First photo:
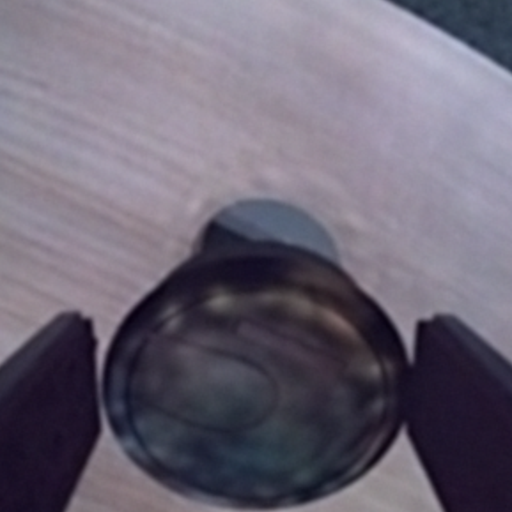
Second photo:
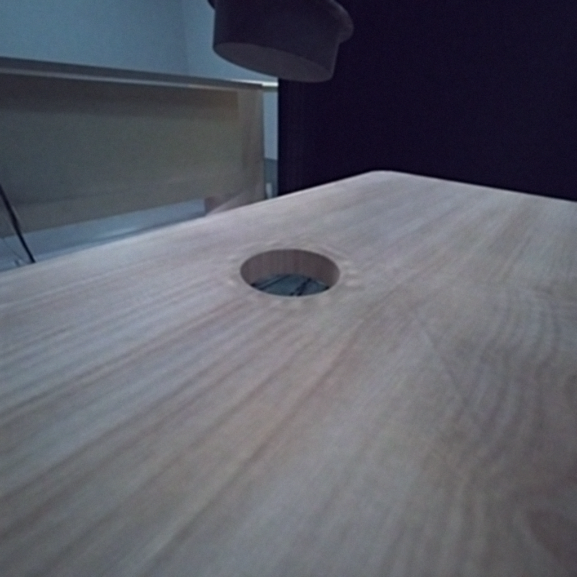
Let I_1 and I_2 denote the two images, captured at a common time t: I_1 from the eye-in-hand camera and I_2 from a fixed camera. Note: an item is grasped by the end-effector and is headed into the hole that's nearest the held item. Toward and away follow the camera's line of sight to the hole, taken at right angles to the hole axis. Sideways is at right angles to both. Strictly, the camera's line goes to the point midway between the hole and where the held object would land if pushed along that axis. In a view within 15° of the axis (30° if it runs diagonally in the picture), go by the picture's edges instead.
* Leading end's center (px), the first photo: (257, 352)
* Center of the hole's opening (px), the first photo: (263, 274)
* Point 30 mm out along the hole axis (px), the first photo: (246, 313)
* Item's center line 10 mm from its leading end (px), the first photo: (258, 385)
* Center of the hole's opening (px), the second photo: (290, 268)
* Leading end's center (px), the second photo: (273, 65)
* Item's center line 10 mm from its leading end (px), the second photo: (278, 30)
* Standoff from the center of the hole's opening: 75 mm
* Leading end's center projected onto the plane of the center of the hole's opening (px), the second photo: (273, 256)
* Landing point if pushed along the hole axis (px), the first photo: (297, 238)
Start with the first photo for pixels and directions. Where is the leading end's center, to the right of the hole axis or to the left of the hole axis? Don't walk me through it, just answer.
Right
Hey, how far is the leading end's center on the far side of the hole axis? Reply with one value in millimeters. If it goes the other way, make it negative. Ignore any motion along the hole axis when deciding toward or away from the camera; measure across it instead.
-14
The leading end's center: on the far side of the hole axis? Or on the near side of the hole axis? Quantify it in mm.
Near side, 14 mm
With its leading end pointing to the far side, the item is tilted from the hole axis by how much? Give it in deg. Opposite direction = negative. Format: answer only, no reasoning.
-2.9
